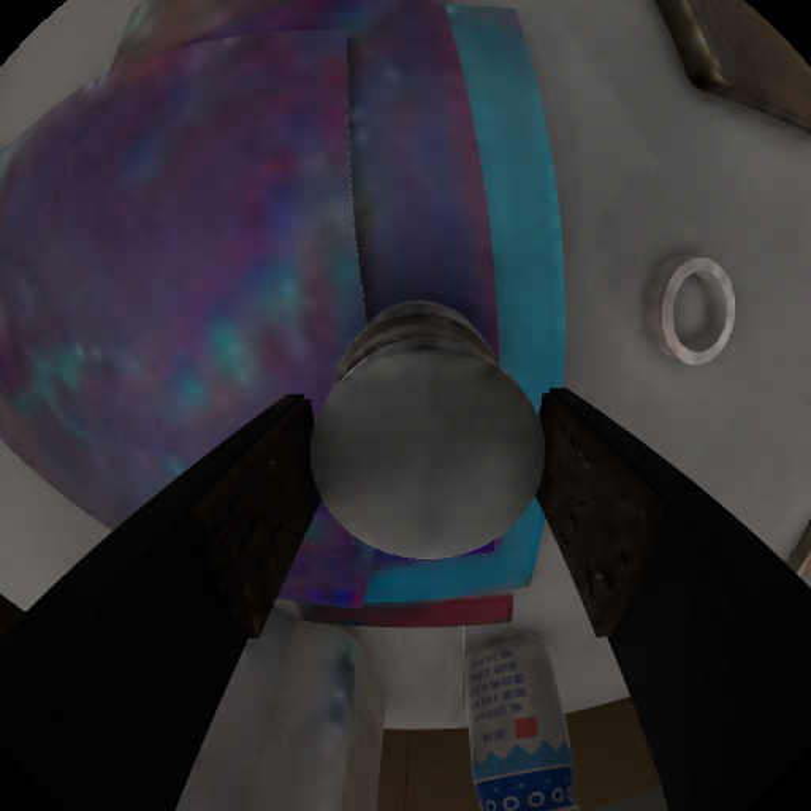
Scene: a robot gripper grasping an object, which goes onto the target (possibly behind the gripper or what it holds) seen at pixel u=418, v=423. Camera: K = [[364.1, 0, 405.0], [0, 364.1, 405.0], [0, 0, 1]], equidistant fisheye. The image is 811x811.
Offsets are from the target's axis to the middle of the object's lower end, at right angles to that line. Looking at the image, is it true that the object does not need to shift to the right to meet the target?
Yes
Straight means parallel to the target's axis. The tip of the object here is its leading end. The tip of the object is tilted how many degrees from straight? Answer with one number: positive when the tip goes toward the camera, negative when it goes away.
-4°
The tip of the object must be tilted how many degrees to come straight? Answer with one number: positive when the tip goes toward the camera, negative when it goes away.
+4°
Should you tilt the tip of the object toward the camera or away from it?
toward
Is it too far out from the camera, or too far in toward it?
Too far out from the camera, 2.2 mm.
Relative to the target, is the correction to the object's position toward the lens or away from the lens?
Toward the lens
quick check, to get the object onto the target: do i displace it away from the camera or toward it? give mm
toward the camera, 2.2 mm
